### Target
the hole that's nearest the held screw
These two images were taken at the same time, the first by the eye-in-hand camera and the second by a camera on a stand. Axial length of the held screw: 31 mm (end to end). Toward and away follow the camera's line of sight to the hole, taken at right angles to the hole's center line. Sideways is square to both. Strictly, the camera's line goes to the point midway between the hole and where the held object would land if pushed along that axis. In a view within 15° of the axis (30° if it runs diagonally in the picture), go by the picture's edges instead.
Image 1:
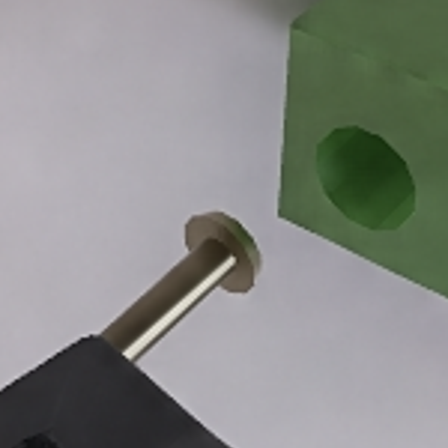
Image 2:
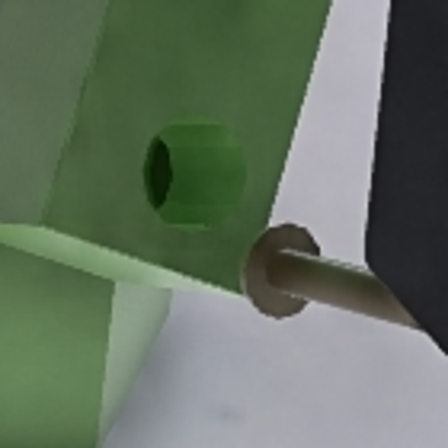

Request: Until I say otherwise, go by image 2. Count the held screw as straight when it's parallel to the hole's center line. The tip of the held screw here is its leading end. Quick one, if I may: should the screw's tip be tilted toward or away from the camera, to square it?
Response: Away

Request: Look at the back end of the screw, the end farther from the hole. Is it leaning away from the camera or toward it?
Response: Away

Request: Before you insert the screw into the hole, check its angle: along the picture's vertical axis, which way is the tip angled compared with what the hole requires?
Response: Up

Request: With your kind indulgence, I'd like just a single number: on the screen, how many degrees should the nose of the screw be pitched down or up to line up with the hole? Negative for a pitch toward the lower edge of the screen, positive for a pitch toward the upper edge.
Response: -5.5°

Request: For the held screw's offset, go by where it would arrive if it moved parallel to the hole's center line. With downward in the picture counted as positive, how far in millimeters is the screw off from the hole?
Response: +10 mm

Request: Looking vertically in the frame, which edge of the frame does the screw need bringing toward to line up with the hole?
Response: The top edge

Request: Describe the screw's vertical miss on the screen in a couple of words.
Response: Too far down

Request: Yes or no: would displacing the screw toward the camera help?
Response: Yes

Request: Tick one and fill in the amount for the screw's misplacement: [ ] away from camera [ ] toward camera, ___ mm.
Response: Away from camera, 3 mm
